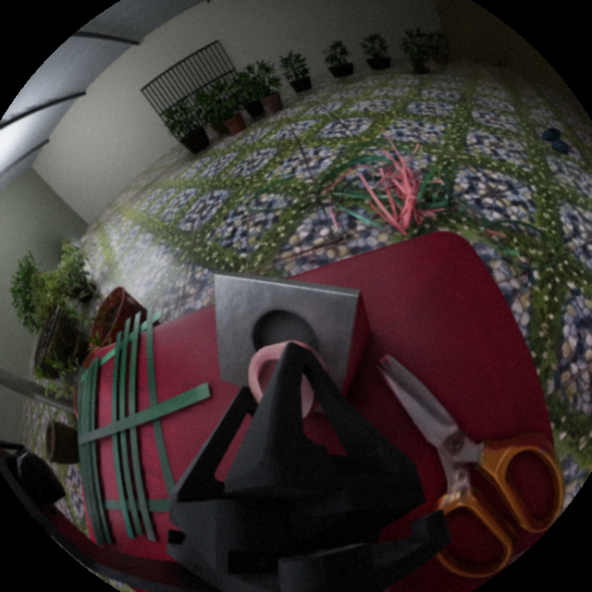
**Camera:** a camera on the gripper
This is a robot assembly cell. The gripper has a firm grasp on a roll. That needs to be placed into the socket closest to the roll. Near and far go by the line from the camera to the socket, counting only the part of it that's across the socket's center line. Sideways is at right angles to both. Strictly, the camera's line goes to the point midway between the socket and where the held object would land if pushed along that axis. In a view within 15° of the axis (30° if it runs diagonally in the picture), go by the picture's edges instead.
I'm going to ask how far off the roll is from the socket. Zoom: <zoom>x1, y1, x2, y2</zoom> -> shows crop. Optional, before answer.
<zoom>200, 280, 400, 480</zoom>
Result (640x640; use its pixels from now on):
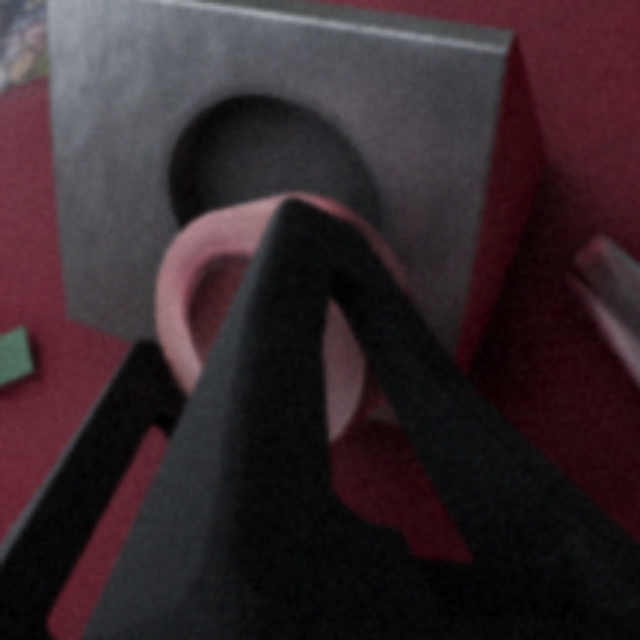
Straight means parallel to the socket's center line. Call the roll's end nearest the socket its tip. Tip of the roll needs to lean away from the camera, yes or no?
No
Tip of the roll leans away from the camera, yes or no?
Yes
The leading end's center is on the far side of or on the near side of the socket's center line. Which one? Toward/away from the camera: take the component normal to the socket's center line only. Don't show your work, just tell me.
far side
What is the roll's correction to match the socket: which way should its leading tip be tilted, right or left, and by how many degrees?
Left, 19 degrees
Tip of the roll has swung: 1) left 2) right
2
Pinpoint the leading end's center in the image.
(309, 310)
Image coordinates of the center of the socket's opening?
(269, 205)
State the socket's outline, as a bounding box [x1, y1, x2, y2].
[168, 95, 381, 304]
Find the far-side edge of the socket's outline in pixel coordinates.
(217, 275)
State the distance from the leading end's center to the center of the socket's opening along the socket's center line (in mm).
14 mm
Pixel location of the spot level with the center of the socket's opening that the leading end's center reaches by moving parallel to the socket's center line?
(333, 275)
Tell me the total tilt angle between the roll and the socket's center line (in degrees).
19 degrees
